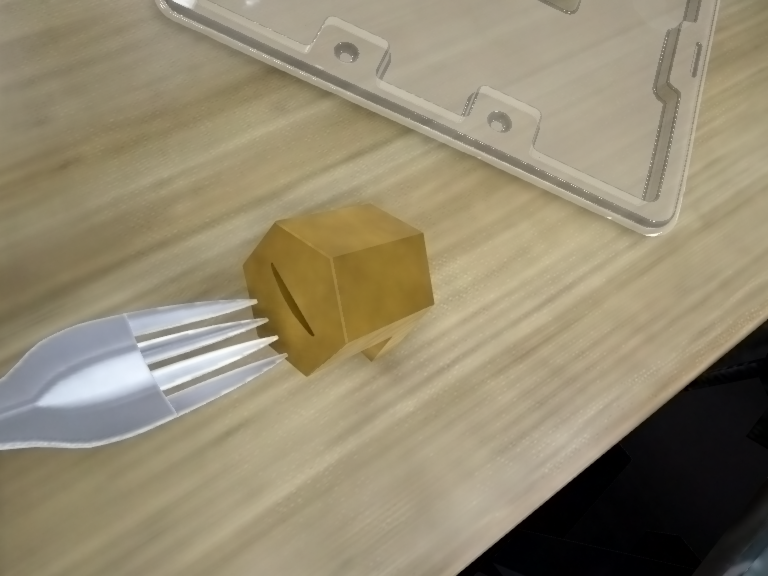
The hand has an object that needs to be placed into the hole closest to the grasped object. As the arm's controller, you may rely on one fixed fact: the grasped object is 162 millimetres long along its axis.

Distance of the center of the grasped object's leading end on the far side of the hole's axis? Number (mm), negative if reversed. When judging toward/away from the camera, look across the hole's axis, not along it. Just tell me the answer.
6.0

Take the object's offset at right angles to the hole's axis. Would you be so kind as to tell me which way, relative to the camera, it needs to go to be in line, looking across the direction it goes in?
Toward the camera

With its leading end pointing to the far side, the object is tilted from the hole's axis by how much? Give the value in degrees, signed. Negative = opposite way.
3

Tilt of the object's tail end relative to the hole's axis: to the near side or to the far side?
near side

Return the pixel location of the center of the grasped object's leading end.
(273, 327)

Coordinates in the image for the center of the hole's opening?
(290, 301)

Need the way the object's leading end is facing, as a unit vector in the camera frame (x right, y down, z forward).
[0.61, -0.19, 0.77]

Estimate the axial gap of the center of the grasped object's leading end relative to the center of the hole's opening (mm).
3.8 mm

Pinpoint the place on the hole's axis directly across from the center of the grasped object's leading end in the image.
(279, 304)

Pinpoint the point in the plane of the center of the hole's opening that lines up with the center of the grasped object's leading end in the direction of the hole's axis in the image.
(283, 323)

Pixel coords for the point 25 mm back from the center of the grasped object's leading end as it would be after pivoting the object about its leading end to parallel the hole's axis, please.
(189, 358)
